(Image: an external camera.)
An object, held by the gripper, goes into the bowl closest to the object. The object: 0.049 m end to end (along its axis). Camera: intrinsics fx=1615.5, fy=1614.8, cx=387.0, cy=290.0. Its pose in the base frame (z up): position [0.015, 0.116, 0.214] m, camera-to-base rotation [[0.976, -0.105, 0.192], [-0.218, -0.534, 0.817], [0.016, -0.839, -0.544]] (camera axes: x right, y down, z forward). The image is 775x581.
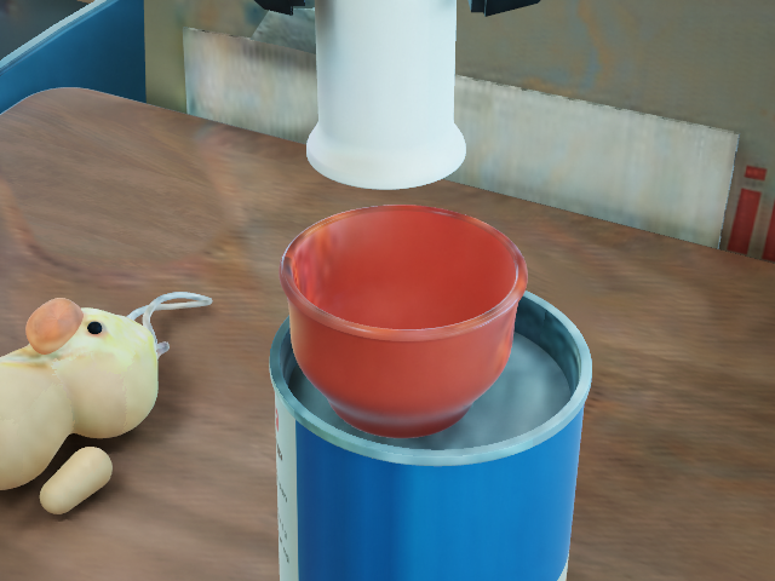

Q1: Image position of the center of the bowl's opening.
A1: [403, 264]
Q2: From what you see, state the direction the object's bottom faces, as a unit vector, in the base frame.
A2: [0.02, -0.02, -1.00]
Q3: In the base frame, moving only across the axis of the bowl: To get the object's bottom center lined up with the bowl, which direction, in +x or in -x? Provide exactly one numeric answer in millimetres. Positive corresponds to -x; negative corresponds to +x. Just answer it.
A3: -2.6
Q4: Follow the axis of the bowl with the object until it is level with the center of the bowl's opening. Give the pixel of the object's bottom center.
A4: [384, 252]
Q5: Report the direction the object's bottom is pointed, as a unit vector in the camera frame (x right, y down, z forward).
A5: [0.00, 0.85, 0.53]
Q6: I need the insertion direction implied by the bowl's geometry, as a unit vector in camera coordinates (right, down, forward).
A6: [-0.02, 0.84, 0.54]
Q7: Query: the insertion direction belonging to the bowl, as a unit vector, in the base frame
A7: [0.00, 0.00, -1.00]
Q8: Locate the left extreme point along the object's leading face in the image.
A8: [306, 151]
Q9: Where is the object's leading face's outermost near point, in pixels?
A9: [384, 190]
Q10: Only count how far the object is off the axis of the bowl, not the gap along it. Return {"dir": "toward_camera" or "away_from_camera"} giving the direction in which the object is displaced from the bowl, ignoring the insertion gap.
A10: {"dir": "away_from_camera"}
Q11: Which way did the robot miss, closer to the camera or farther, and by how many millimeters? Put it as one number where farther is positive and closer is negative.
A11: +4.4 mm
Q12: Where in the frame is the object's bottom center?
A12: [386, 152]
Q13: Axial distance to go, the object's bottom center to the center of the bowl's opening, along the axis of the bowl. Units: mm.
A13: 21.6 mm
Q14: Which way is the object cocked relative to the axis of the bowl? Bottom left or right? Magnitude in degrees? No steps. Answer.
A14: 1.1° right
